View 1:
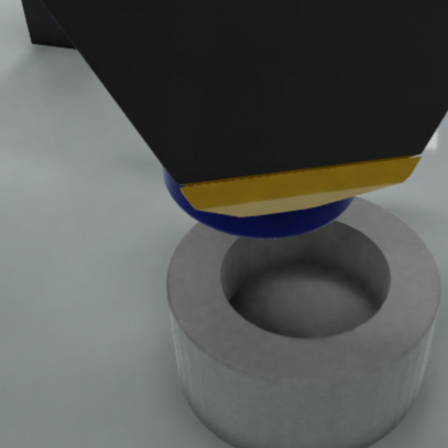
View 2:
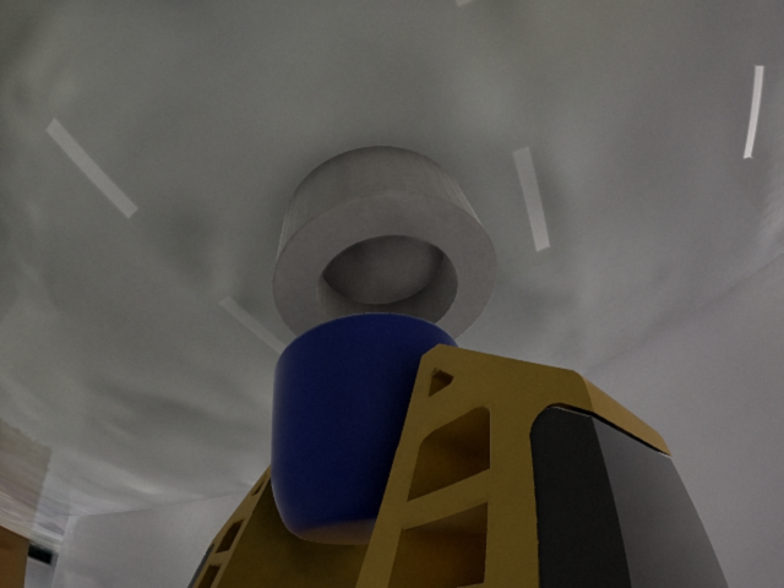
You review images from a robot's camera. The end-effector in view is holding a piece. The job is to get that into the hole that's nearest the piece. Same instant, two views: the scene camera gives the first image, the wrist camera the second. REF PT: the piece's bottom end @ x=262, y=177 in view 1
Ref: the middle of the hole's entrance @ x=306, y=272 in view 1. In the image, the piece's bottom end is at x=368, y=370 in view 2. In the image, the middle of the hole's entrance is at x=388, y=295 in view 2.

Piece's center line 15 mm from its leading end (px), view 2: x=375, y=427
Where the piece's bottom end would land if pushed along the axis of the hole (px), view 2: x=359, y=279

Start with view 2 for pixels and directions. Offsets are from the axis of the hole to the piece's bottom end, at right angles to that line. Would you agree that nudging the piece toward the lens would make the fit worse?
Yes

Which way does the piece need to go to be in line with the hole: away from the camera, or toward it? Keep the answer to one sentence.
It needs to go away from the camera.
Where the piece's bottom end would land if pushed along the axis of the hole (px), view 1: x=263, y=278

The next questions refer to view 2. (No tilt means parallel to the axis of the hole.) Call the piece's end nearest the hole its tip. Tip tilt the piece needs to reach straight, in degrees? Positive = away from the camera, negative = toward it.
+3°

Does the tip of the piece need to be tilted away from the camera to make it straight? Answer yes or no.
yes
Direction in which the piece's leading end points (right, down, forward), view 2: [-0.14, -0.70, 0.70]
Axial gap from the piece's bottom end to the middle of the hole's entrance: 33 mm
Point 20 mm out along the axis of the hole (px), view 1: x=309, y=214
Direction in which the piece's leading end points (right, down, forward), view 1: [-0.13, 0.71, 0.69]

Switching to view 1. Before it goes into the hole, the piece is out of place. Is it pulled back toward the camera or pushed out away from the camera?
Pulled back

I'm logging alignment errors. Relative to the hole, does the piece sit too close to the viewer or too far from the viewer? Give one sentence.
It sits too close to the viewer.
